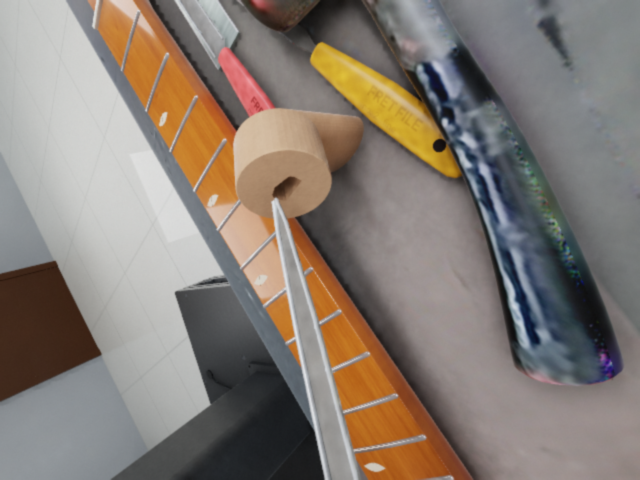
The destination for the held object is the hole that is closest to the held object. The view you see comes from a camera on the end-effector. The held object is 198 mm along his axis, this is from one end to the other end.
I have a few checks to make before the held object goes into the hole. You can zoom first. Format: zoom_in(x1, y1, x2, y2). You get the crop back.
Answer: zoom_in(210, 100, 360, 250)
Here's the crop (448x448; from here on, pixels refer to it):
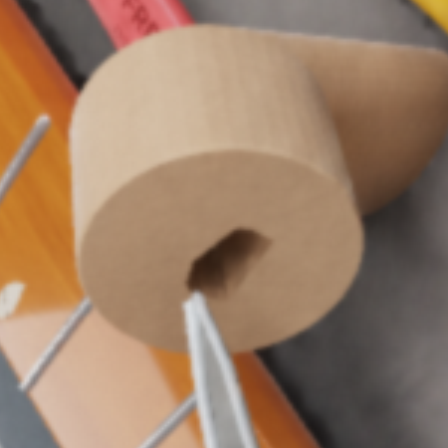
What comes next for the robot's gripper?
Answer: Swing the held object's rear end 4° to the left and 3° nearer to the camera, pivoting on its leading end. Shift the held object 4.1 mm to the right and 4.0 mm further from the camera. Then guide it straight in.
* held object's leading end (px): (193, 299)
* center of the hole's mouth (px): (224, 264)
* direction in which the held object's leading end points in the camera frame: [-0.25, -0.82, 0.52]
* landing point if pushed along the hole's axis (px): (185, 244)
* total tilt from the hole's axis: 5°
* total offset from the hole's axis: 5.7 mm
